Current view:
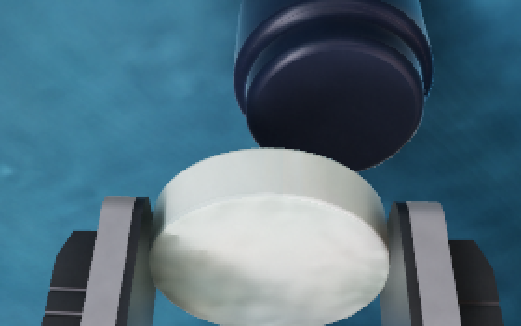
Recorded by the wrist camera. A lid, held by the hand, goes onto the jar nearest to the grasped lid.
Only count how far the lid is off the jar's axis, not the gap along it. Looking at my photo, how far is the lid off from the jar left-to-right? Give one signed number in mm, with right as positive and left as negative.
-12.6 mm
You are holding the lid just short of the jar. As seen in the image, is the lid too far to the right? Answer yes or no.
No
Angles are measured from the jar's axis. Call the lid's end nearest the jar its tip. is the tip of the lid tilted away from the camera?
no
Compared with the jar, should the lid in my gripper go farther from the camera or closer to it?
It should go closer to the camera.
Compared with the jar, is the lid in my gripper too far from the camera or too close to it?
It's too far from the camera.
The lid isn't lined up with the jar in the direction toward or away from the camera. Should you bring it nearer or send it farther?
Nearer
